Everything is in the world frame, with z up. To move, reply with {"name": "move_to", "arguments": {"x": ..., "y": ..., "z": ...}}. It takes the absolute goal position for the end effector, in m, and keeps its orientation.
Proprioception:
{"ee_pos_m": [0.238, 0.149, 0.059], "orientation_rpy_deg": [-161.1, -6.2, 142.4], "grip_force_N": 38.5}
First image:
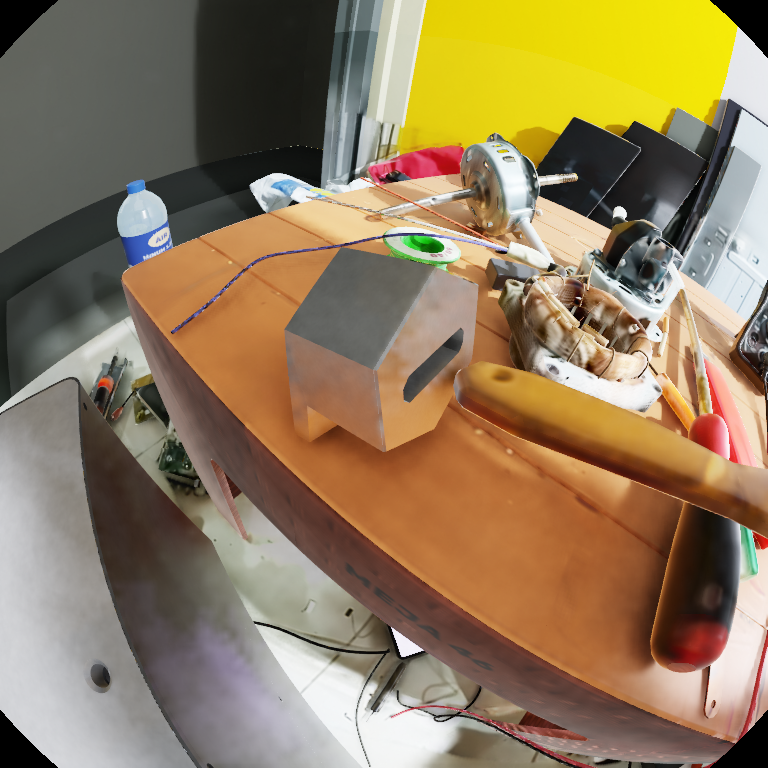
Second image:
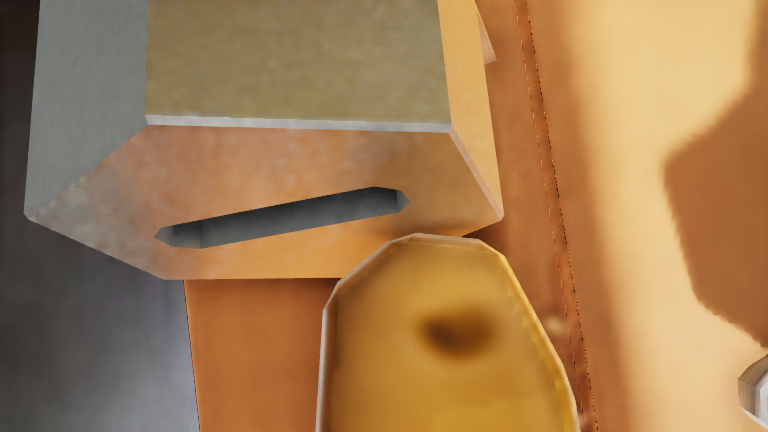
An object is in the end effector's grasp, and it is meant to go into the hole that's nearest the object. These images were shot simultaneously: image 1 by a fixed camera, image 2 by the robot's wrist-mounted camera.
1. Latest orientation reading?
[-161.1, -6.2, 142.4]
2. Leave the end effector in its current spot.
{"name": "move_to", "arguments": {"x": 0.238, "y": 0.149, "z": 0.059}}
